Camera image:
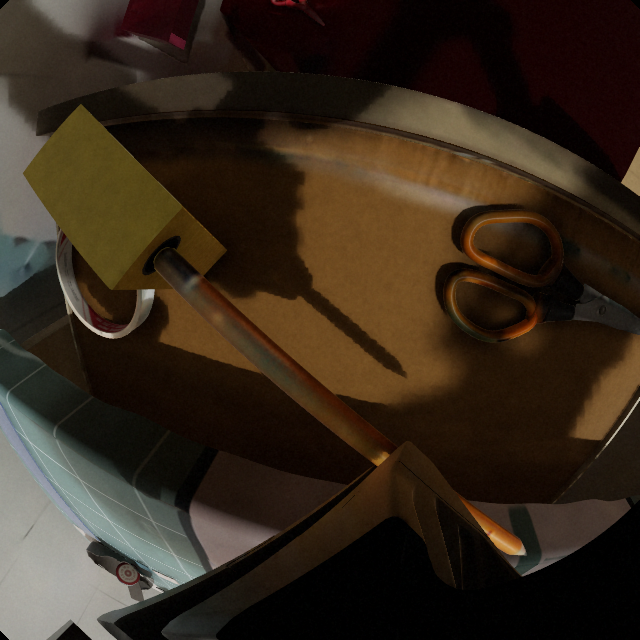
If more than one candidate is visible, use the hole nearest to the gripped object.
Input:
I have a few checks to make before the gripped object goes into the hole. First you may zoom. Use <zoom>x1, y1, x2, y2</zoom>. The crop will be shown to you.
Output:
<zoom>100, 190, 250, 340</zoom>
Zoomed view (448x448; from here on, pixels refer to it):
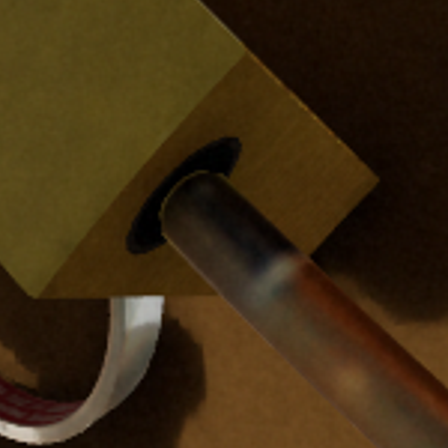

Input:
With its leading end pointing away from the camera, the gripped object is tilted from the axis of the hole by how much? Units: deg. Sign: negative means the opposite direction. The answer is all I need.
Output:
9

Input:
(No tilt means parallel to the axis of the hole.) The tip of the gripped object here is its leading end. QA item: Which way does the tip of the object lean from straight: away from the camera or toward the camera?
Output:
The tip leans 9° away from the camera.

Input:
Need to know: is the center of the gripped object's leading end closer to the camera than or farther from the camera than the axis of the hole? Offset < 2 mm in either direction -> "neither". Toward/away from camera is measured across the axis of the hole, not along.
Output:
closer

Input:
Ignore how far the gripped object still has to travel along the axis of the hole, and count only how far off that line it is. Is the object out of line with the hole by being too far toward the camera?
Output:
Yes
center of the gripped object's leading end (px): [183, 195]
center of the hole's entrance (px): [184, 196]
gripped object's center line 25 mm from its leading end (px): [376, 384]
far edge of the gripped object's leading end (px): [195, 208]
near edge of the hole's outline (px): [168, 179]
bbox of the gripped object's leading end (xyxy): [151, 162, 213, 227]
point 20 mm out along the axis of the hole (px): [329, 342]
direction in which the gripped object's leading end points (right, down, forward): [-0.75, -0.67, -0.04]
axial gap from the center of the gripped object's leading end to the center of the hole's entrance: 1.5 mm
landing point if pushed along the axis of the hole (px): [172, 184]
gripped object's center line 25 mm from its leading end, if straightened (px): [378, 390]
